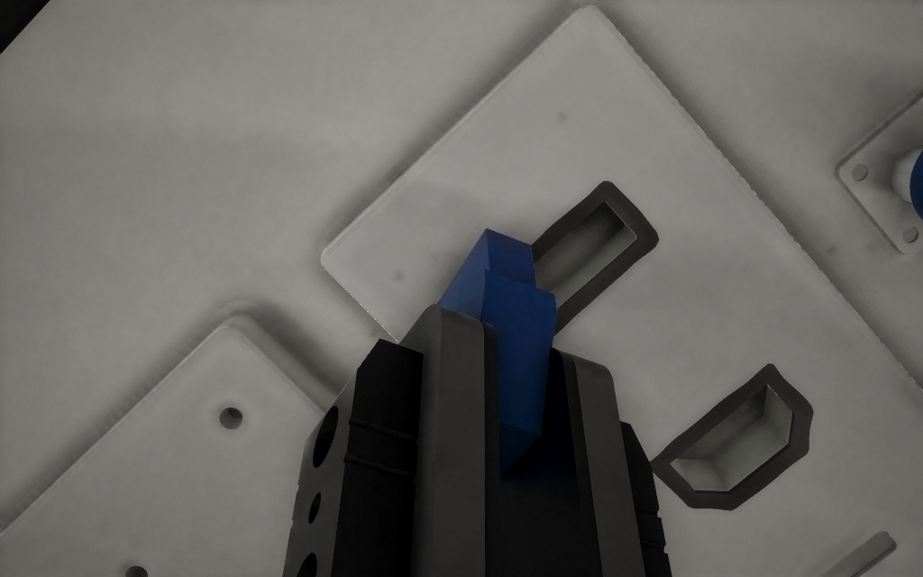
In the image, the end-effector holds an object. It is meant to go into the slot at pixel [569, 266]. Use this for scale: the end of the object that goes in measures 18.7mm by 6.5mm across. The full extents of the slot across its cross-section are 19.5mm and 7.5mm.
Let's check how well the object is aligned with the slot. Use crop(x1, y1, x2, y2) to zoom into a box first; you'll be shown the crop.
crop(320, 0, 840, 520)
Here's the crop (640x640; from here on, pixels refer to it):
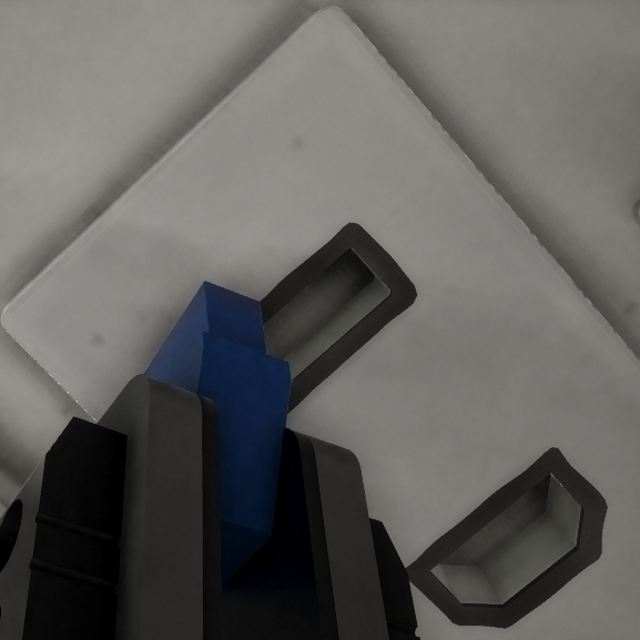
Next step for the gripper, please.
Swing the object's tail end 29 deg toward the top of the picture, pivoting on its leading end. Twist it 21 deg clockwise, as seen from its tail end. Move the object 13 mm right and 1 mm toward the top of the picture. Then slide it straight in.
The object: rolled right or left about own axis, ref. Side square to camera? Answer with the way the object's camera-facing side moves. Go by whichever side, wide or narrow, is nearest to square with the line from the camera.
right
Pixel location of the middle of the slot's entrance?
(307, 327)
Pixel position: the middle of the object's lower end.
(191, 351)
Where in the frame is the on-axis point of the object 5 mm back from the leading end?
(193, 384)
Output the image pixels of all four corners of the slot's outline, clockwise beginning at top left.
(221, 360), (351, 244), (395, 293), (265, 407)
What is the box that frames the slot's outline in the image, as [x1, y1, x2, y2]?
[221, 244, 395, 407]
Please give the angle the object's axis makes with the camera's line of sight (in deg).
43
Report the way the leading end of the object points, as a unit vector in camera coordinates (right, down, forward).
[-0.02, -0.68, 0.73]
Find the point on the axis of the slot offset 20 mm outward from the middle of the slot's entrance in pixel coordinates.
(333, 373)
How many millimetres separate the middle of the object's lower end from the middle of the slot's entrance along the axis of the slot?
Can't tell exactly from nearly end-on: about 2 to 15 mm. A side view would help.
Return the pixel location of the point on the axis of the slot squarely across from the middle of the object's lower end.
(315, 341)
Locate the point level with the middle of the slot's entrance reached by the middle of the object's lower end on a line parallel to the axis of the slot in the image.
(190, 337)
